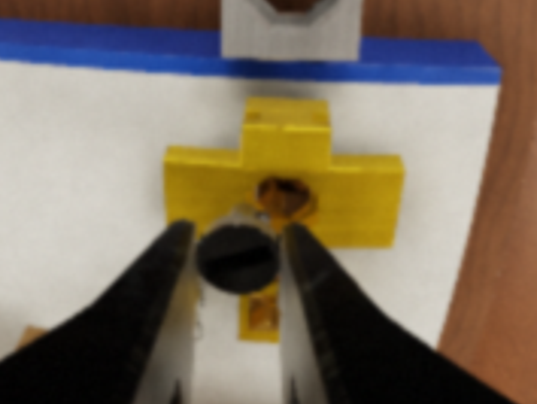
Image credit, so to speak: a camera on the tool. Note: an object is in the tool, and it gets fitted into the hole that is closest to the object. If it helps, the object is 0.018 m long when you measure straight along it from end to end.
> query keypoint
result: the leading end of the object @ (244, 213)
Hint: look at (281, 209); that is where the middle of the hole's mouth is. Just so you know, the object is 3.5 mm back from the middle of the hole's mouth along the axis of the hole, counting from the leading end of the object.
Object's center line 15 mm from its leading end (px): (239, 251)
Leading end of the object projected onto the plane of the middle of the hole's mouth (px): (245, 203)
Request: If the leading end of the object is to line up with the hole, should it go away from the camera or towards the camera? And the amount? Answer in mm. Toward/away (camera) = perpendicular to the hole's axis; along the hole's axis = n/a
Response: Away, 0.6 mm
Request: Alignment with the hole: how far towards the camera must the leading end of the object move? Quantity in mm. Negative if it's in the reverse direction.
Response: -0.6
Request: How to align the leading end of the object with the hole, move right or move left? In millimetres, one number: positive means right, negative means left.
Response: +7.3
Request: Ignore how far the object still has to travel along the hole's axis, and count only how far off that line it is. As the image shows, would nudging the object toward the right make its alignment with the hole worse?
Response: No
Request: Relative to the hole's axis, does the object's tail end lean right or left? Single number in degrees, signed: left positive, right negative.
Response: -1
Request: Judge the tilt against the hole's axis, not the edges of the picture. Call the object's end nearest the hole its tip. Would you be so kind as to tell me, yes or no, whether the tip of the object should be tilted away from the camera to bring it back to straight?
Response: No
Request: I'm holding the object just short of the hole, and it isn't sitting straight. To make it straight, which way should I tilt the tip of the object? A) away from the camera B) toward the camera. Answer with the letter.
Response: B
